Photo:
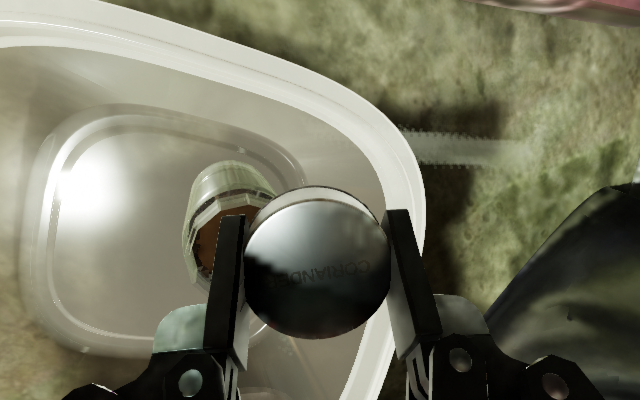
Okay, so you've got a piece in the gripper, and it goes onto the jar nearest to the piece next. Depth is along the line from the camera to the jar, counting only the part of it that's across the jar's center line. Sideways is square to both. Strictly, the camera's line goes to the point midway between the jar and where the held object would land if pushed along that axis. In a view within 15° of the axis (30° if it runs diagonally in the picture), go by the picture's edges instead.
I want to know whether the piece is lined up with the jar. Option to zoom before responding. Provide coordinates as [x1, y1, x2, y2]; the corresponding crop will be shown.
[140, 40, 500, 400]
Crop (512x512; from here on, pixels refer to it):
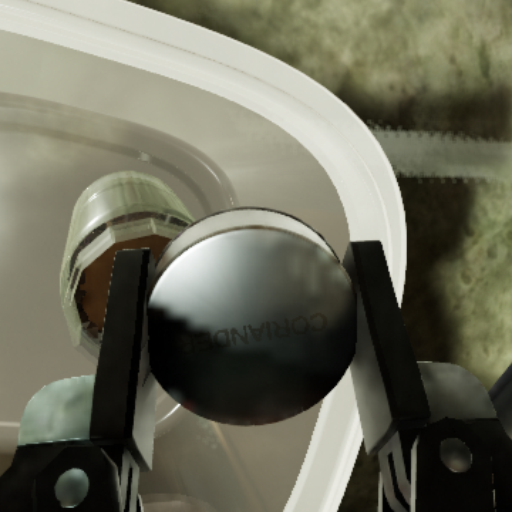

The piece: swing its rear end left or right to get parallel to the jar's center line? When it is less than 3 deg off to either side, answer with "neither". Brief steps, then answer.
Leading end at (248, 303)
10 mm back along its center line: (250, 322)
If it were straight, that would be at (261, 321)
The difference has a component of 10.5 px left
At about 4.88 px/mm, that's 10.5 / 4.88 = 2.2 mm
Its rear end leans asin(2.2 / 10) = 13° that way, so its leading end points right
Answer: Right

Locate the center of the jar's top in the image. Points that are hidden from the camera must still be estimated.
(150, 307)

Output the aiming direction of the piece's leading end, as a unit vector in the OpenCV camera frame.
[-0.07, -0.26, 0.96]

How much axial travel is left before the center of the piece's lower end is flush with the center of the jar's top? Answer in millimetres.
9.6 mm

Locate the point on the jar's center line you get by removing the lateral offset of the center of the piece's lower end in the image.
(155, 324)

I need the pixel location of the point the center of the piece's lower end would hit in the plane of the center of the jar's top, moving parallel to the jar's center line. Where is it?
(237, 288)
